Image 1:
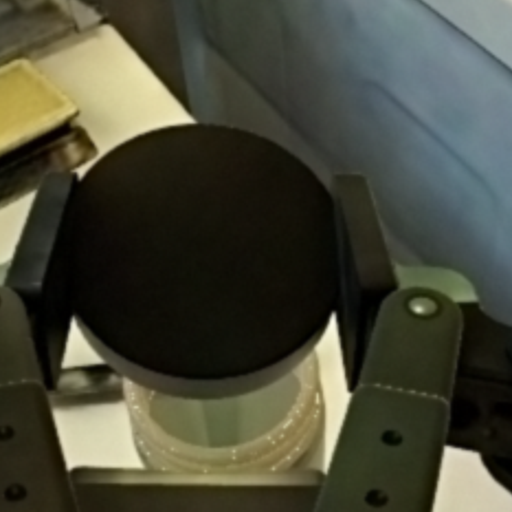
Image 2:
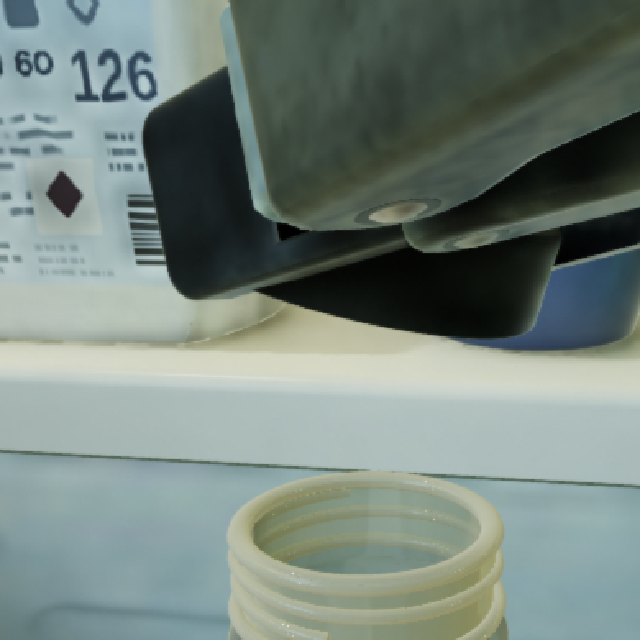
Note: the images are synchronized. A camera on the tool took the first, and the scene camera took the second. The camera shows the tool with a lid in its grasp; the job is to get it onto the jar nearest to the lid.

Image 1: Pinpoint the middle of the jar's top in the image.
[219, 371]
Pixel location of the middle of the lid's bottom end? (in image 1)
[201, 271]
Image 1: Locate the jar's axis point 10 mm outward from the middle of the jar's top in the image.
[215, 347]
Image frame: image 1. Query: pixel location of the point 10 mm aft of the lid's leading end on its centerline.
[202, 248]
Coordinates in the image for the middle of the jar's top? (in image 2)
[366, 516]
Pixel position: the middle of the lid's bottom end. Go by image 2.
[359, 277]
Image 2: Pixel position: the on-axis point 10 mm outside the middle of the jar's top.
[364, 457]
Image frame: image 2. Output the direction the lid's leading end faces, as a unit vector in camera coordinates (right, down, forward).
[-0.24, 0.87, 0.44]
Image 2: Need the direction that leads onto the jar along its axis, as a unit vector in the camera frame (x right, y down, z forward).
[0.01, 0.91, 0.42]
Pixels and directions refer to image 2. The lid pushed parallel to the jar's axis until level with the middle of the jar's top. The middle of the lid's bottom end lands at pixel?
[366, 516]
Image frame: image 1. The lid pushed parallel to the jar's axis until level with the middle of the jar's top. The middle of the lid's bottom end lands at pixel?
[220, 371]
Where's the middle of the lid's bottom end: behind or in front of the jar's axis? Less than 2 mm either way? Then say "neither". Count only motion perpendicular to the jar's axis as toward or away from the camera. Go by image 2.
neither
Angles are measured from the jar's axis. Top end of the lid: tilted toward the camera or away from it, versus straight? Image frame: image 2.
Toward
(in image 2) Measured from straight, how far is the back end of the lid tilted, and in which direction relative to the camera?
3.0°, toward the camera
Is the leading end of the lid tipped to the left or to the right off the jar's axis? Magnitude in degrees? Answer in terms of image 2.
left, 14.2°
